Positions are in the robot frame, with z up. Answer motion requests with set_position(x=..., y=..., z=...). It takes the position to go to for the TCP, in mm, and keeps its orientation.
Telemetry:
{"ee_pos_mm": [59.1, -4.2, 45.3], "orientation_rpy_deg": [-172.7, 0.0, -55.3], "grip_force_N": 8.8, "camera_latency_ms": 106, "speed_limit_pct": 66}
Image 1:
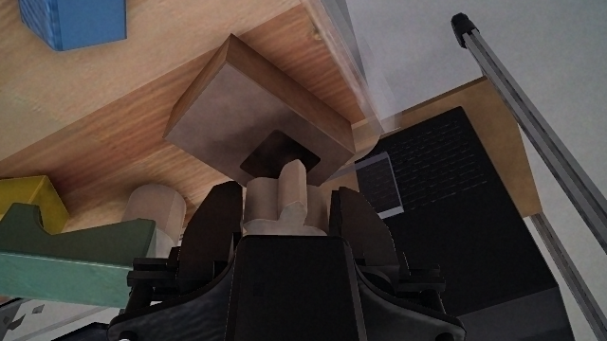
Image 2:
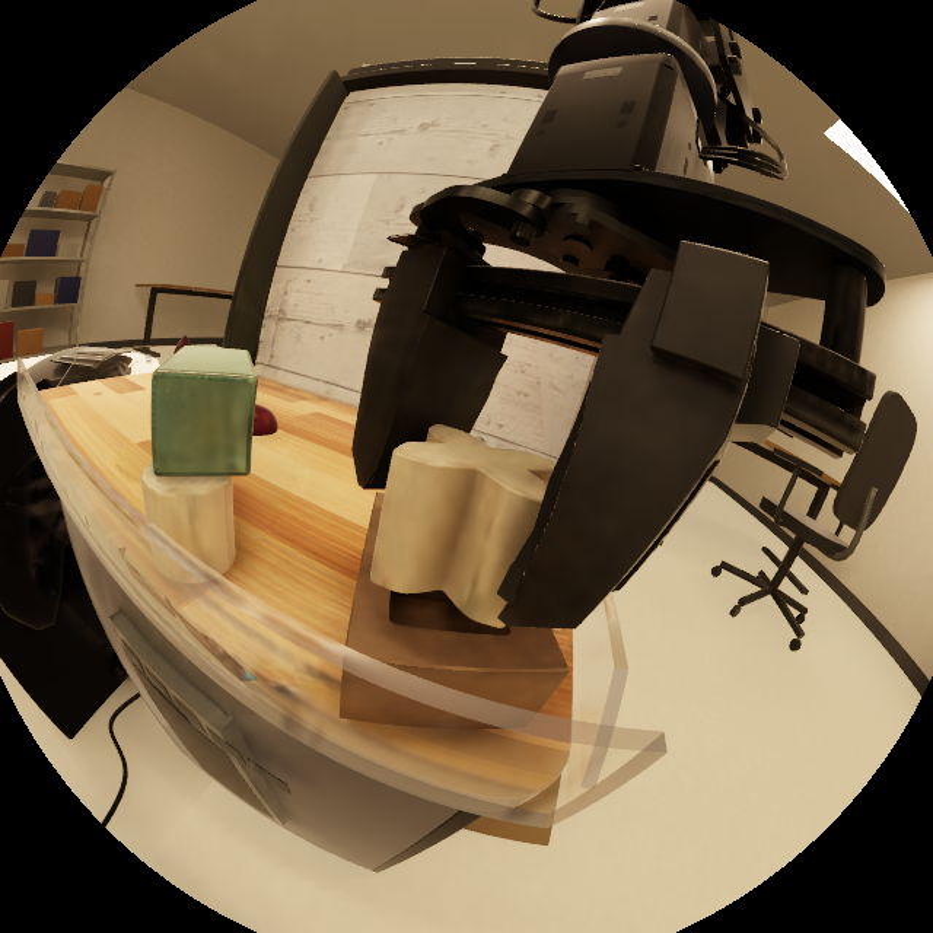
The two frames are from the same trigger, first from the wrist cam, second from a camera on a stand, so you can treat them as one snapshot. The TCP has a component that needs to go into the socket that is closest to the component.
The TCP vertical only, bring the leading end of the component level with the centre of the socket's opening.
set_position(x=59.1, y=-4.2, z=34.7)
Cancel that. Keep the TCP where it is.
set_position(x=59.1, y=-4.2, z=45.3)
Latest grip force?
8.8 N
